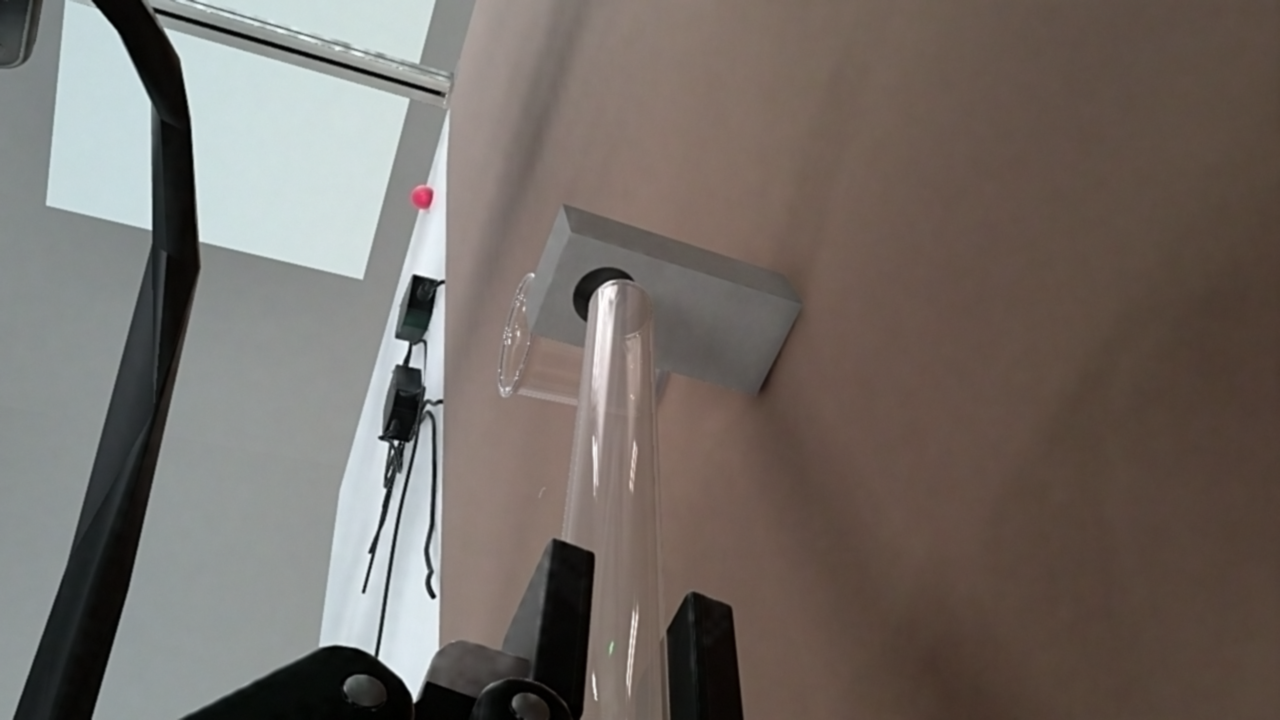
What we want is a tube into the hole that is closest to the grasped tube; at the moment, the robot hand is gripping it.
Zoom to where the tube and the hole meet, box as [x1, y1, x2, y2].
[520, 230, 770, 480]
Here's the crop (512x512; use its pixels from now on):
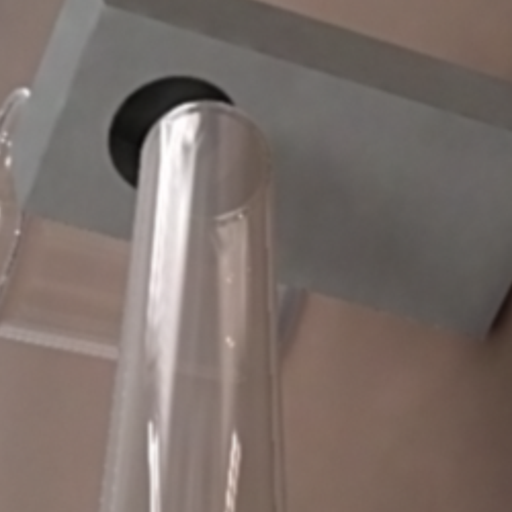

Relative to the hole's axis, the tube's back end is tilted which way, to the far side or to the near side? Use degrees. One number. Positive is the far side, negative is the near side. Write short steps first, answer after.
Leading end at (206, 162)
50 mm back along its center line: (201, 310)
If it were straight, that would be at (272, 353)
The difference has a component of 58.4 px to the near side
At about 7.19 px/mm, that's 58.4 / 7.19 = 8.1 mm
Its back end leans asin(8.1 / 50) = 9° that way, so its leading end points to the far side
So: -9

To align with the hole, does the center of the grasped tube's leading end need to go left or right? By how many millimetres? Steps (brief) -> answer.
Leading end at (206, 162), hole at (175, 138)
Gap along the axis ≈ 8.8 mm
Pushed straight in, it lands at (197, 134)
Its miss has a component of 21.6 px right
Scale that way ≈ 7.12 px/mm
Offset = 21.6 / 7.12 = 3.0 mm
So: left, 3.0 mm

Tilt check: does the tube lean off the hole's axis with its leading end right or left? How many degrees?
right, 7°
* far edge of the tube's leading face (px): (224, 221)
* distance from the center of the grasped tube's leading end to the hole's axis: 3.1 mm
